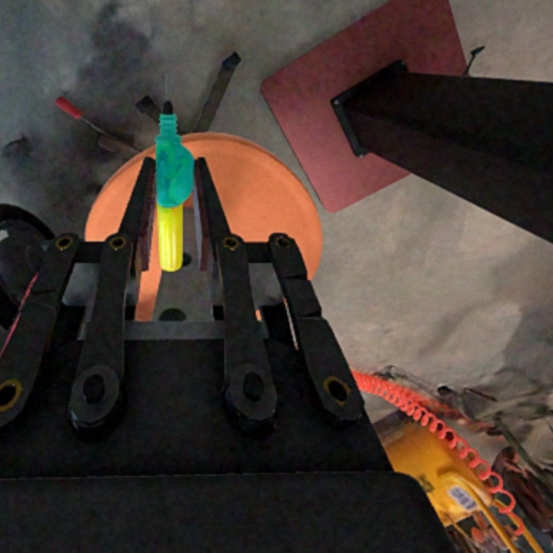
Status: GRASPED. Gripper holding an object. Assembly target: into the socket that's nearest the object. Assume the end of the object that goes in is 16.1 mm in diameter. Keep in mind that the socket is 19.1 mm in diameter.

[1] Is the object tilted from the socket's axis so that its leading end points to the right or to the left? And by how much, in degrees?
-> 1° left
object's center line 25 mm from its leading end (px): (170, 235)
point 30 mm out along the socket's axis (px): (171, 286)

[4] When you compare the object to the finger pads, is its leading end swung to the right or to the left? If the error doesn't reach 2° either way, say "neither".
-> neither

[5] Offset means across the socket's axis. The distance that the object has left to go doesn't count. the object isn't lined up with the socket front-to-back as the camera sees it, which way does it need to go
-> forward, toward the camera
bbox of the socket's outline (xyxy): [158, 307, 186, 332]

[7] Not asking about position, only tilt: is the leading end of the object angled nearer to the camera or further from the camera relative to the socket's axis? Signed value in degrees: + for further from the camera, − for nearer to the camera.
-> -4

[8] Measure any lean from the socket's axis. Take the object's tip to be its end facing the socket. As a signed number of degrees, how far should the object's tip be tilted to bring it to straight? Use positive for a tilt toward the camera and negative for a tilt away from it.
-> -4°
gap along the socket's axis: 34.6 mm
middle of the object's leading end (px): (171, 267)
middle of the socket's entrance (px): (172, 319)
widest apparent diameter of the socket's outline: 27 px
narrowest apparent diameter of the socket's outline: 24 px
